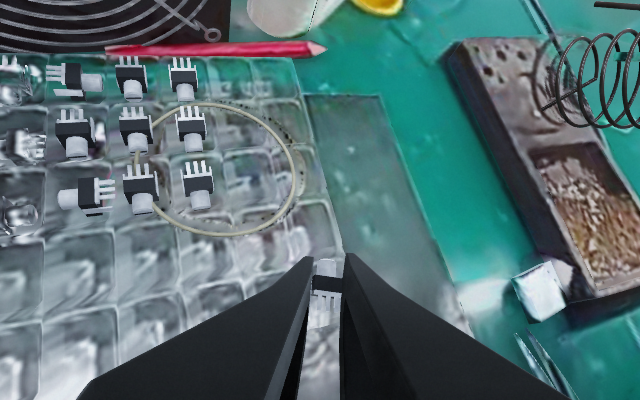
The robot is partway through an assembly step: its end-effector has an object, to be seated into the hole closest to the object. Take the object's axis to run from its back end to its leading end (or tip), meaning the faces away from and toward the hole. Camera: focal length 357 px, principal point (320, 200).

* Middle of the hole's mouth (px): (328, 286)
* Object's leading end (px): (321, 289)
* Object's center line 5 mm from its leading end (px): (325, 286)
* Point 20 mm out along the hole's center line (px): (346, 273)
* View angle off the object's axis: 19°
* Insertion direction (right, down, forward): [-0.27, 0.41, 0.87]
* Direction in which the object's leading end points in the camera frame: [-0.27, 0.40, 0.87]
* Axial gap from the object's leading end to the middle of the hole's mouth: 9.4 mm
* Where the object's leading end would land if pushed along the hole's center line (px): (313, 295)
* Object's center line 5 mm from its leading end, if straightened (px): (325, 286)
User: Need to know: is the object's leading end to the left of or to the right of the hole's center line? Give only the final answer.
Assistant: Left
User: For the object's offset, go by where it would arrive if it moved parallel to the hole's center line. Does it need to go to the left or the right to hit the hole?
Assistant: right
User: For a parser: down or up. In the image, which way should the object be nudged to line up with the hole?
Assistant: up
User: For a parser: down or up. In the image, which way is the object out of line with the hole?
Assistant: down
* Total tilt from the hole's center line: 1°
